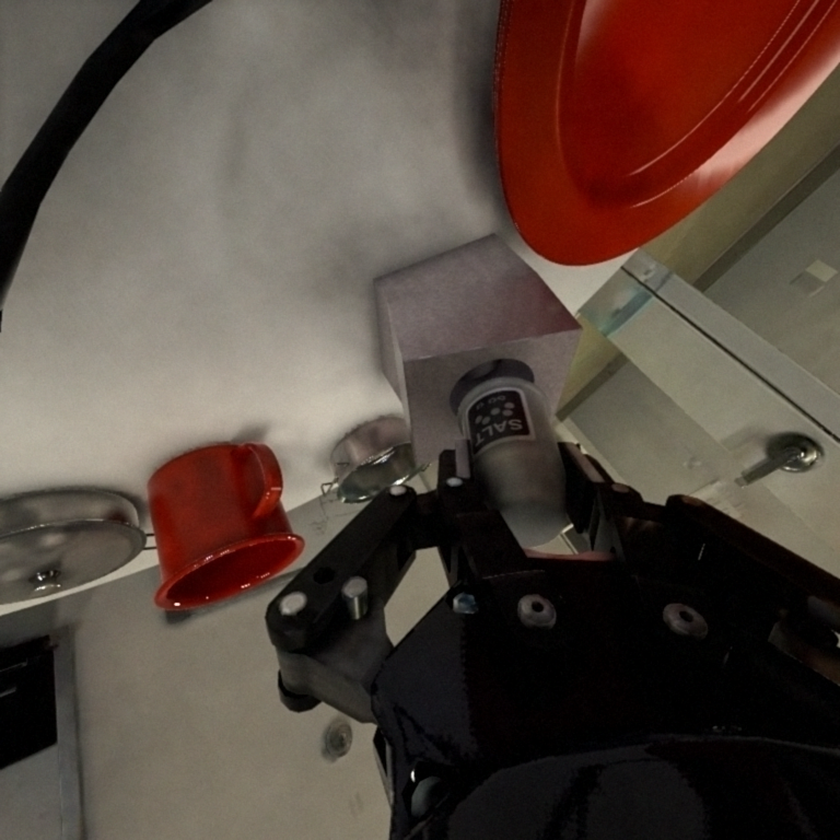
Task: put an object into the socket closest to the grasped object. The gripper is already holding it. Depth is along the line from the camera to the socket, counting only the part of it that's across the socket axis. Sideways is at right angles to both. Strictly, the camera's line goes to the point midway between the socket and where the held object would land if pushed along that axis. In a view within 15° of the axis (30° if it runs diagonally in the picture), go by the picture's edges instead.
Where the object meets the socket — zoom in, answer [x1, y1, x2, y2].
[380, 250, 720, 590]
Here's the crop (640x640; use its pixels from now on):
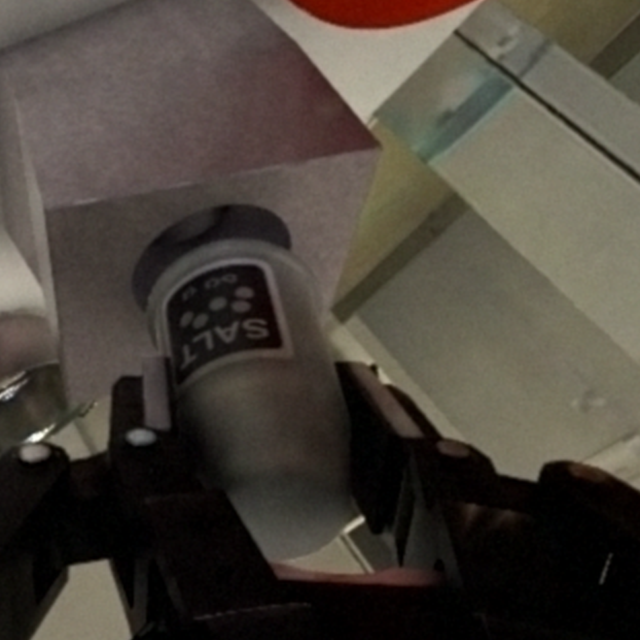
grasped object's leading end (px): (231, 311)
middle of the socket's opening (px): (211, 269)
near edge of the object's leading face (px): (204, 242)
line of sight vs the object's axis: 35°
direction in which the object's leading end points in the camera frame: [0.06, -0.58, 0.81]
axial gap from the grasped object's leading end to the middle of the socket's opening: 16.9 mm
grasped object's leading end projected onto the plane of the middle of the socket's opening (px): (211, 268)
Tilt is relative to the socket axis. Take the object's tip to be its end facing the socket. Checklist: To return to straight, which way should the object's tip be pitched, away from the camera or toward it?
The tip should be pitched 18° toward the camera.
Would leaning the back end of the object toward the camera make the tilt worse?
Yes
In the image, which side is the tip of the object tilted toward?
Right
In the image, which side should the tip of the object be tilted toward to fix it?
Left
